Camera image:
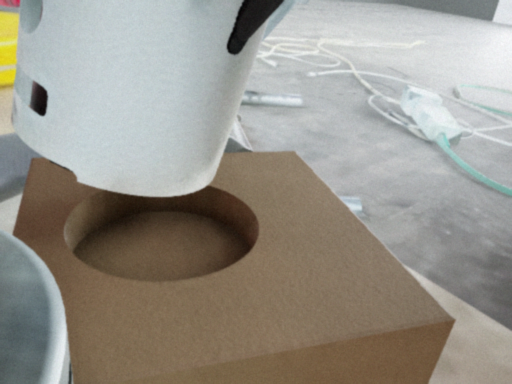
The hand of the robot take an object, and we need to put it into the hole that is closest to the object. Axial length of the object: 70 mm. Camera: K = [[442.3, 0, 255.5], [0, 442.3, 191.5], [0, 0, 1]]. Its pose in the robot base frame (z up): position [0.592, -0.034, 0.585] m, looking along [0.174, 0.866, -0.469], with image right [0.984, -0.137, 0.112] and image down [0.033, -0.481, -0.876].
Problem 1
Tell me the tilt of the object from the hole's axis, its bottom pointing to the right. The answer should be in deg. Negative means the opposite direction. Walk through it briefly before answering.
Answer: Bottom at (122, 146)
30 mm back along its center line: (143, 45)
If it were straight, that would be at (119, 40)
The difference has a component of 23.8 px to the right
At about 3.98 px/mm, that's 23.8 / 3.98 = 6.0 mm
Its tail end leans asin(6.0 / 30) = 12° that way, so its bottom points to the left
Answer: -12
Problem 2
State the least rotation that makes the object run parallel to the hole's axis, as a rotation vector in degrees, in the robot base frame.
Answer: [-1, -12, 0]
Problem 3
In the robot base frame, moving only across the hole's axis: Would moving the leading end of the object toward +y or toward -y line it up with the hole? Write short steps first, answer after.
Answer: Move to the right ≈ 12.6 mm, along [1.00, 0.08, 0.00]
Move away from the viewer ≈ -6.6 mm, along [-0.08, 1.00, 0.00]
y: 12.6 × 0.08 + -6.6 × 1.0 = -5.6 mm
Answer: -y
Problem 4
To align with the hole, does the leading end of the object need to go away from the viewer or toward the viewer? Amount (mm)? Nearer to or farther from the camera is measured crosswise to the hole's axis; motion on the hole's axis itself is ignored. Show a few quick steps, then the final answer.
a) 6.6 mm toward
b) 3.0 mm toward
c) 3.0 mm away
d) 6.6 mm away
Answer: Bottom at (122, 146), hole at (166, 221)
Gap along the axis ≈ 22.1 mm
Pushed straight in, it lands at (124, 211)
Its miss has a component of 11.2 px away from the viewer
Scale that way ≈ 1.69 px/mm
Offset = 11.2 / 1.69 = 6.6 mm
Answer: a
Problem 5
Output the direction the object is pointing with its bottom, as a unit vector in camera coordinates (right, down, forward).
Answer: [-0.31, 0.84, 0.44]
